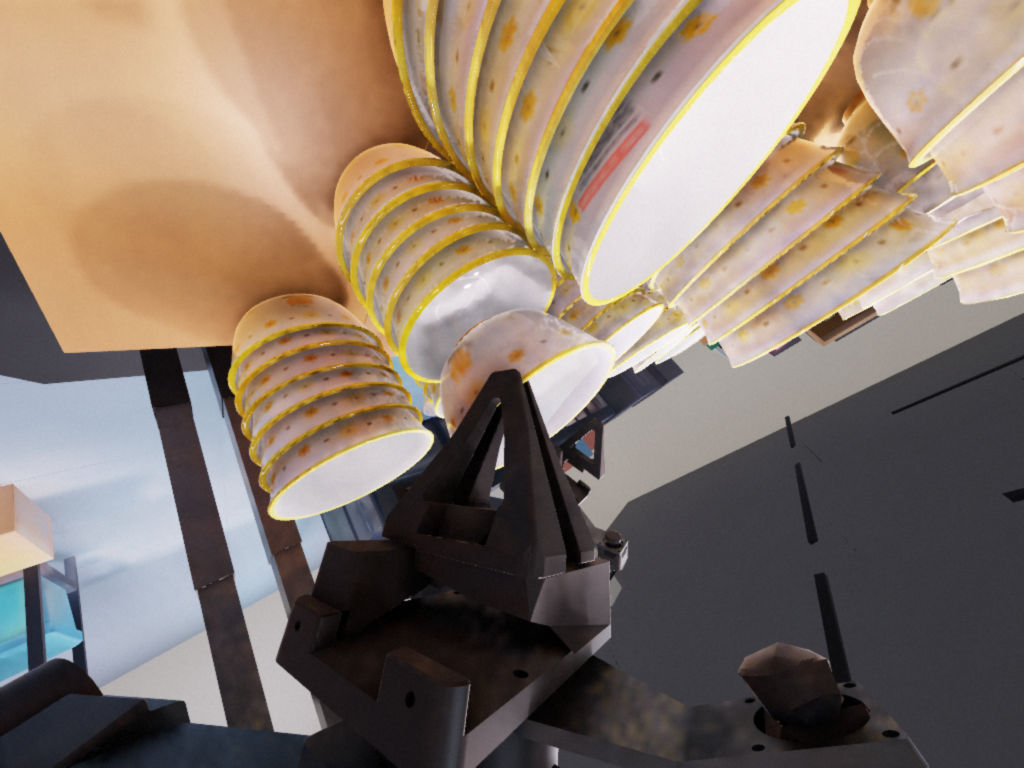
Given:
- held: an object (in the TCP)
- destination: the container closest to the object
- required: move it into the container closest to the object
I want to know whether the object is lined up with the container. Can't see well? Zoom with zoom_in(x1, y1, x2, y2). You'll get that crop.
zoom_in(320, 200, 650, 530)
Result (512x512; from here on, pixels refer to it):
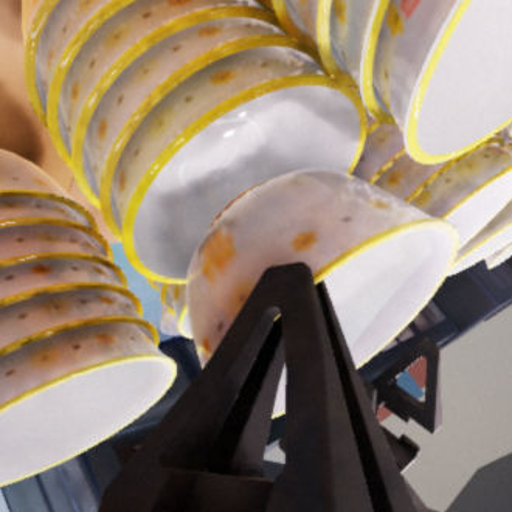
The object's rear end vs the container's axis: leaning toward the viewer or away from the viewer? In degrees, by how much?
8 degrees toward
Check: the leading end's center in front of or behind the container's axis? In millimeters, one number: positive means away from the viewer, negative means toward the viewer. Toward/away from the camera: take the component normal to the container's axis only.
15.2
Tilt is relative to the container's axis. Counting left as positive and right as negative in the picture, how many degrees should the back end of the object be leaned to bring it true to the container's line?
4°
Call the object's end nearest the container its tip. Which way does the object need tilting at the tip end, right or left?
Right
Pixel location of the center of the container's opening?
(256, 197)
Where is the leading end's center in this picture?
(259, 230)
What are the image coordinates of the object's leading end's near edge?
(234, 196)
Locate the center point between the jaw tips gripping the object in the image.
(294, 271)
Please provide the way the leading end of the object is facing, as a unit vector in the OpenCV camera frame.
[-0.56, -0.71, 0.43]
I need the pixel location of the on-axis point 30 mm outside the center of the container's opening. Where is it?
(293, 249)
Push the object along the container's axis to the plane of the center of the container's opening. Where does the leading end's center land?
(252, 219)
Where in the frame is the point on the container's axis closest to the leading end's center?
(264, 208)
